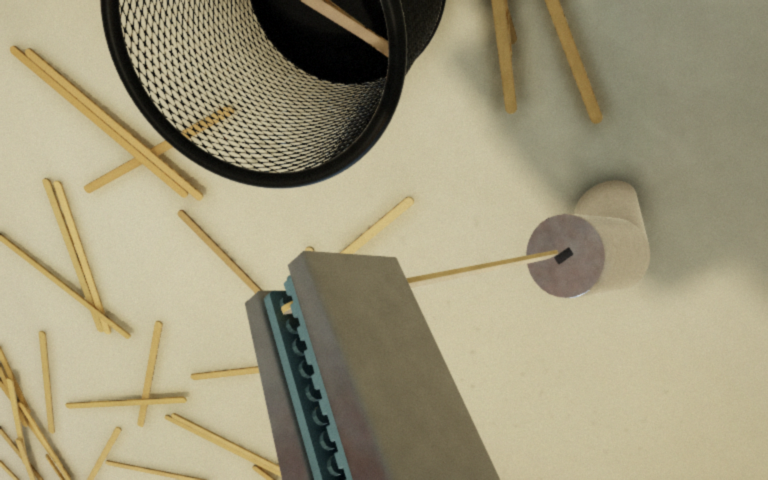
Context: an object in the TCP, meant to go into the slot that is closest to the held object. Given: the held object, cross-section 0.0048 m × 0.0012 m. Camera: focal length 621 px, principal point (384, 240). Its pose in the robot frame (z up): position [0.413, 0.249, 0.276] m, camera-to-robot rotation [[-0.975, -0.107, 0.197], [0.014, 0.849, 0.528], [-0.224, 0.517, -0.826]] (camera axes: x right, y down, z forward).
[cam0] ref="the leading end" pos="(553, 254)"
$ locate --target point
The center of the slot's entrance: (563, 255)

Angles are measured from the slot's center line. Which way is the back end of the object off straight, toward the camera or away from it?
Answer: Toward the camera, by 1.5°.

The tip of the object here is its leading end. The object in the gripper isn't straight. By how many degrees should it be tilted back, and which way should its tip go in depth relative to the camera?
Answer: 1.5°, tip toward the camera

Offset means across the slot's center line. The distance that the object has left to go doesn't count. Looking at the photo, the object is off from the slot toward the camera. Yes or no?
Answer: Yes

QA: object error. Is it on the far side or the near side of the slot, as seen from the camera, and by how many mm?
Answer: Near side, 7 mm

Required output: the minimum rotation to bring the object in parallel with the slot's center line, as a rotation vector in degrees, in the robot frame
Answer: [3, 3, -1]

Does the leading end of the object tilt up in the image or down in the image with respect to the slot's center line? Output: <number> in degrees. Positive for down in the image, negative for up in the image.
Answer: -4.3

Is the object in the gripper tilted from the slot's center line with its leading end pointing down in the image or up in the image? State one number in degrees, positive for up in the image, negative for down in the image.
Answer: 4.3

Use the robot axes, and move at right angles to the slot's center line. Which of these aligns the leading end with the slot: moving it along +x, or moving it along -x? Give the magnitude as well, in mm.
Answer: +x, 6 mm

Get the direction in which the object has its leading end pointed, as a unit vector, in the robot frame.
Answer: [-0.46, 0.36, -0.81]

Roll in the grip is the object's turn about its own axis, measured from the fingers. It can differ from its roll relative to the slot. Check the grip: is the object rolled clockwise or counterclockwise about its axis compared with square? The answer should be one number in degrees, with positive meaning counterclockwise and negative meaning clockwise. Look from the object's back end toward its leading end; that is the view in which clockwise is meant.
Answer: -4.4
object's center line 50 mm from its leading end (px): (468, 271)
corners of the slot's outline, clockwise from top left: (553, 257), (568, 246), (573, 254), (558, 264)
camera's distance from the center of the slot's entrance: 22.4 cm
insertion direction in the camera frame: [0.66, 0.01, 0.75]
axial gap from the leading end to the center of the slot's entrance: 23 mm
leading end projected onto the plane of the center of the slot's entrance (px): (584, 253)
